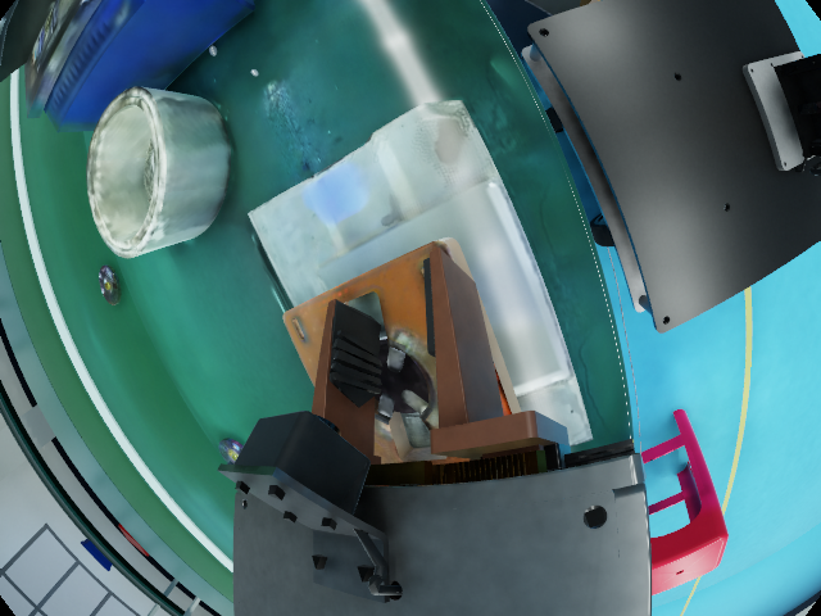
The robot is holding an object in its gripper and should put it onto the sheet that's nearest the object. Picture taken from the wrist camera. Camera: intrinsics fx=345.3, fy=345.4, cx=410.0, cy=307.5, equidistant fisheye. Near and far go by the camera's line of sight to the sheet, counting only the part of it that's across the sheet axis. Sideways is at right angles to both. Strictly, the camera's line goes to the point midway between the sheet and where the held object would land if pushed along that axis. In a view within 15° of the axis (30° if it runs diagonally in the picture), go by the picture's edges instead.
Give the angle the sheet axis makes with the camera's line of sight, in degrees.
26 degrees

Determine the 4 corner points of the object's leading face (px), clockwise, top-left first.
(295, 305), (455, 233), (533, 448), (371, 462)

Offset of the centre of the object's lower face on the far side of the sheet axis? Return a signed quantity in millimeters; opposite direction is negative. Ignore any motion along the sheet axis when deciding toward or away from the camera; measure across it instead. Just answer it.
13

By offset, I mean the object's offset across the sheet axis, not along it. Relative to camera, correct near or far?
Near

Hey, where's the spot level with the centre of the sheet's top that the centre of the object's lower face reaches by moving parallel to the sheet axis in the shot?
(413, 353)

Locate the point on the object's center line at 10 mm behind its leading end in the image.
(394, 383)

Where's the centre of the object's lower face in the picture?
(403, 374)

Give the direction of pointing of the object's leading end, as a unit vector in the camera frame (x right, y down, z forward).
[0.43, -0.28, 0.86]

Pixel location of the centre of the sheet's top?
(423, 335)

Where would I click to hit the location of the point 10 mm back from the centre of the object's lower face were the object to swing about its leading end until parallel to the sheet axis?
(399, 385)

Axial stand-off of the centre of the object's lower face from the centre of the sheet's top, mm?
24 mm

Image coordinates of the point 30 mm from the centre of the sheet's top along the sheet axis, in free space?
(412, 361)
